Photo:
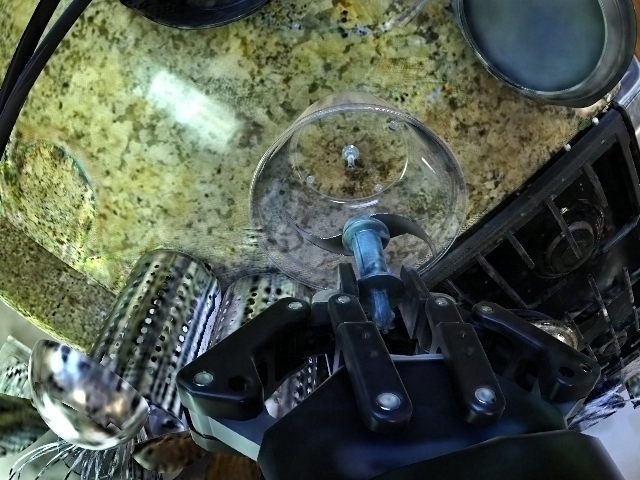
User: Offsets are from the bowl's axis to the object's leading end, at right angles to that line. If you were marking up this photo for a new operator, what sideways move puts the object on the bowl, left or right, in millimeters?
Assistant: Left, 2 mm

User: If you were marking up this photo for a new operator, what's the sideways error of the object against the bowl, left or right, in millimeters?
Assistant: Right, 2 mm

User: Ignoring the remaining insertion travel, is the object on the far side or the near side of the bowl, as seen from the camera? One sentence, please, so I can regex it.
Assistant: It is on the far side.

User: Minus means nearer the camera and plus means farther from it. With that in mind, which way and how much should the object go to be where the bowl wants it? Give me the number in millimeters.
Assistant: -9 mm
